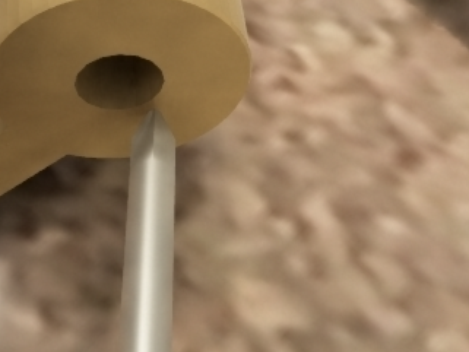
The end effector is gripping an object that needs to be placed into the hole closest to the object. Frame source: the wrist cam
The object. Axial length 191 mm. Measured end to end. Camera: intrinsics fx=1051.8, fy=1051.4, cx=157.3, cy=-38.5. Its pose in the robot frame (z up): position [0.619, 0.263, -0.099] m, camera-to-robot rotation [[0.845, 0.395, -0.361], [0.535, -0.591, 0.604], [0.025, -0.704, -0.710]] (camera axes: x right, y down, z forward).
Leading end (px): (154, 111)
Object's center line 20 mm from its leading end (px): (149, 249)
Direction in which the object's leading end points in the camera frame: [0.02, -0.60, 0.80]
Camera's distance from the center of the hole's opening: 12.3 cm
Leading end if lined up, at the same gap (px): (120, 92)
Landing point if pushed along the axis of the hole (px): (153, 101)
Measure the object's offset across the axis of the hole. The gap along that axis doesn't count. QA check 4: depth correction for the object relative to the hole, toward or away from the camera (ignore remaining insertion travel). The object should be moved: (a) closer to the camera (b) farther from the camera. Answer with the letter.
a
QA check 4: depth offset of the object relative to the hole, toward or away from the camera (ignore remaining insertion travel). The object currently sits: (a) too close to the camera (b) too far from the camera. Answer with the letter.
b
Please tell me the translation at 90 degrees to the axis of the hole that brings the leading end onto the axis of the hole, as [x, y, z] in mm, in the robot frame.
[-3.3, -2.5, 3.9]
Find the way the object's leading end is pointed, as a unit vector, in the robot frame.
[-0.50, 0.85, -0.15]
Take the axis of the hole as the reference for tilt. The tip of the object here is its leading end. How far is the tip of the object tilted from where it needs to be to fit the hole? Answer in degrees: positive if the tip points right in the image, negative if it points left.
+6°
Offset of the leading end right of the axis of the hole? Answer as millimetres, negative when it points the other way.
4
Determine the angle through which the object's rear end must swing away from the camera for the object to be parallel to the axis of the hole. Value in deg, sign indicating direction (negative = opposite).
9
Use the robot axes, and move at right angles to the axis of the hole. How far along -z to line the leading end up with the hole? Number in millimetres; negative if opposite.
-4
